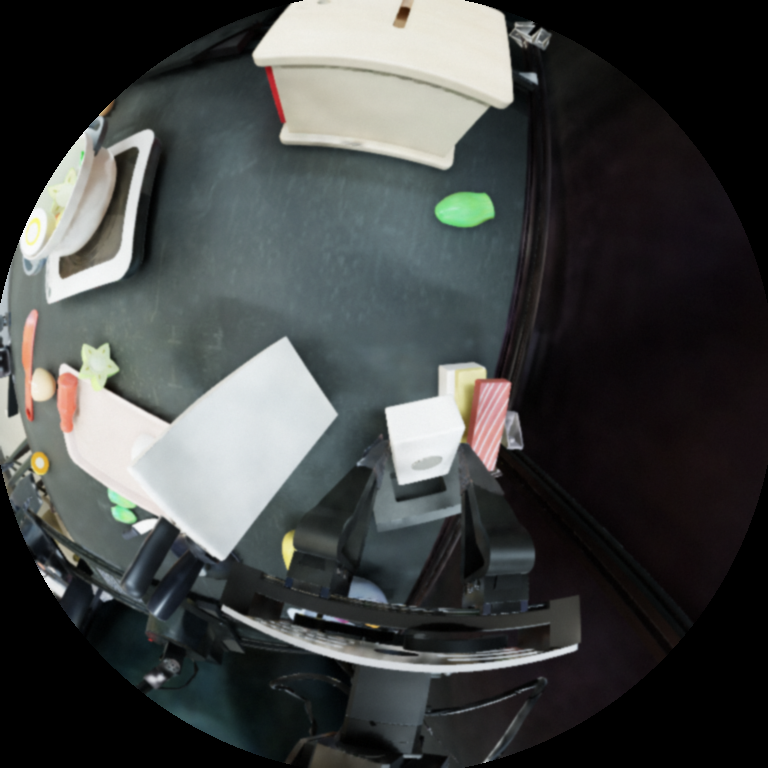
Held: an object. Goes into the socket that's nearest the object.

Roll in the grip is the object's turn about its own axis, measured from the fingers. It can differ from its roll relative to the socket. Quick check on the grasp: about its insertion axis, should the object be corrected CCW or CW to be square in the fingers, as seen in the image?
CW

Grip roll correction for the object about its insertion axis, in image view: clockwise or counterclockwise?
clockwise

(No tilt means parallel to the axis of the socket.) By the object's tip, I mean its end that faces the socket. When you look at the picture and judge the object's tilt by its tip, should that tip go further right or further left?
The tip should go further left.

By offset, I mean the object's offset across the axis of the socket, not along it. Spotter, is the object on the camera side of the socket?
No

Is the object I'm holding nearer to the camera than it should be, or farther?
It's farther than it should be.

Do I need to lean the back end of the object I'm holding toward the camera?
No.
